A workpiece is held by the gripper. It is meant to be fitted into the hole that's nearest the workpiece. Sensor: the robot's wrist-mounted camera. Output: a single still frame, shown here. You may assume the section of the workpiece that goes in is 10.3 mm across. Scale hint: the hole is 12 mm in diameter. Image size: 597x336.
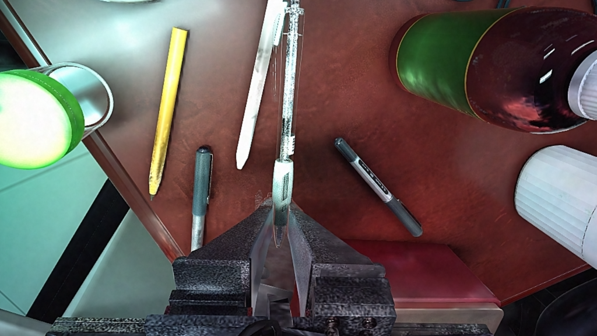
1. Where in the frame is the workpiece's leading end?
(278, 247)

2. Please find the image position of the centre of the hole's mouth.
(261, 272)

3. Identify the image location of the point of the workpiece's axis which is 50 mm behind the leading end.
(283, 170)

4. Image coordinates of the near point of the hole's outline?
(259, 278)

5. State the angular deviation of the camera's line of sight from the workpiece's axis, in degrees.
57°

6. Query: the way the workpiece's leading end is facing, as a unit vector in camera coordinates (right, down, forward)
[-0.08, 0.94, 0.34]

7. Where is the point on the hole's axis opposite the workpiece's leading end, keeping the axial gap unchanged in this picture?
(267, 243)

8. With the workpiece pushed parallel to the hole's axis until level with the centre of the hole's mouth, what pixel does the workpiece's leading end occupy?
(271, 275)

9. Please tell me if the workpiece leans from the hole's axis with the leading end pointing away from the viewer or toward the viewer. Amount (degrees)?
0°

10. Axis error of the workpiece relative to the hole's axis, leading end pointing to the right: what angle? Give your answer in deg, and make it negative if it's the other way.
9

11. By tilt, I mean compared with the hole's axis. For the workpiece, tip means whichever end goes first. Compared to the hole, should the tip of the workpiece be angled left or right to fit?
Left.

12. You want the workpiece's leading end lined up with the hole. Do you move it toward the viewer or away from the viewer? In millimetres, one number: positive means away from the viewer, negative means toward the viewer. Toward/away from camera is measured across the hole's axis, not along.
1

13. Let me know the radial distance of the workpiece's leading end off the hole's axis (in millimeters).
7 mm
